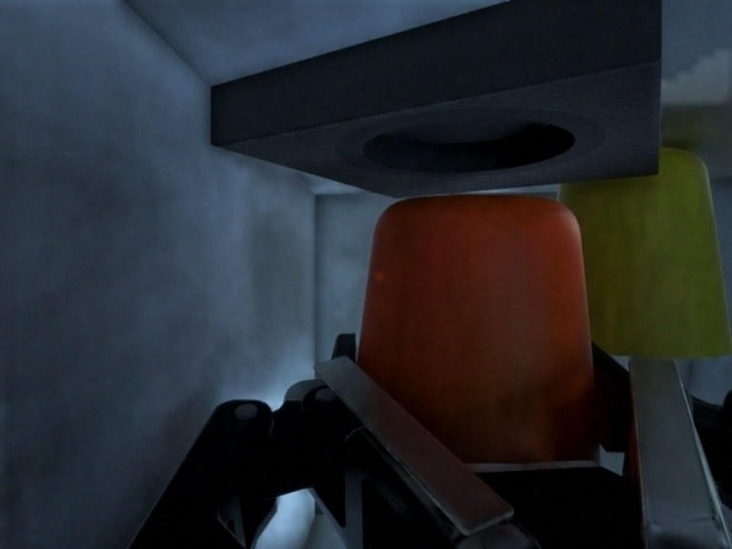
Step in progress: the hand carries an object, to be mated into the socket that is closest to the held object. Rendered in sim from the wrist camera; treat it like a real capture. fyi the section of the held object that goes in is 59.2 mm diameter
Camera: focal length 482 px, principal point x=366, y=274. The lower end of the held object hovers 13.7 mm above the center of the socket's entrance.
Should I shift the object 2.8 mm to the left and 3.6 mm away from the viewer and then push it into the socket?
Not yet. That move goes the wrong way. Tilt the object's back end 3.9 degrees toward the viewer, pivoting on its leading end. Move the object 2.8 mm to the left and 3.6 mm toward the viewer. Then push it straight in.
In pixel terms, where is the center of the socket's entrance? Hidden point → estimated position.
x=463, y=151
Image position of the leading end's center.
x=473, y=199
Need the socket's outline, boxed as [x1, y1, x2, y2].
[360, 118, 574, 172]
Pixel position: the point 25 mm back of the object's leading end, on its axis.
x=471, y=283
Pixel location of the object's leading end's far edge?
x=472, y=205
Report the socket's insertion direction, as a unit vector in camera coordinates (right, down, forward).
[0.00, -1.00, 0.00]
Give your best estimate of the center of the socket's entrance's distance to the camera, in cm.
14.8 cm
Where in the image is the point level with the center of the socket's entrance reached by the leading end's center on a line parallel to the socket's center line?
x=473, y=153
